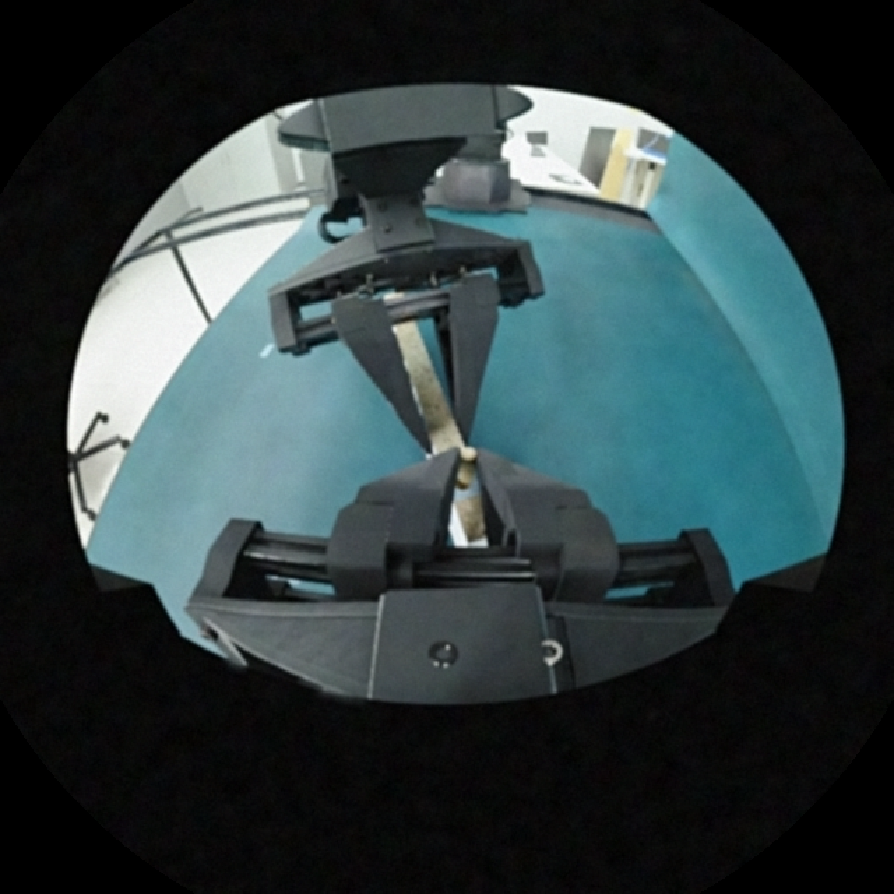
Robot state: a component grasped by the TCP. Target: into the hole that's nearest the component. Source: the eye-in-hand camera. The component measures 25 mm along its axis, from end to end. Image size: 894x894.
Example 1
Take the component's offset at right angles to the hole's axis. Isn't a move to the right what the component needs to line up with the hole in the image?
No
